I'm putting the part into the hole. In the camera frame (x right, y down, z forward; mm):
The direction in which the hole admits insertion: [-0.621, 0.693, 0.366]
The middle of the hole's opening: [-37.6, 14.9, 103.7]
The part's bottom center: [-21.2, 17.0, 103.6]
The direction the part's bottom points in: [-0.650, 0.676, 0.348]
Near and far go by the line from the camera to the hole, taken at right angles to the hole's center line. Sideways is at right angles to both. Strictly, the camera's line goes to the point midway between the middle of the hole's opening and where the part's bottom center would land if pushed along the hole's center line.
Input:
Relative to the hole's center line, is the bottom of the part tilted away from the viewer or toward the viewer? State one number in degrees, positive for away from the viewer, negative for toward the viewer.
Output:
-1

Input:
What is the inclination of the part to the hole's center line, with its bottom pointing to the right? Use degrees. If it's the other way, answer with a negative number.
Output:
-2

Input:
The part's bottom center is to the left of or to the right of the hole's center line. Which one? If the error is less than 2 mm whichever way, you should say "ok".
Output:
Right
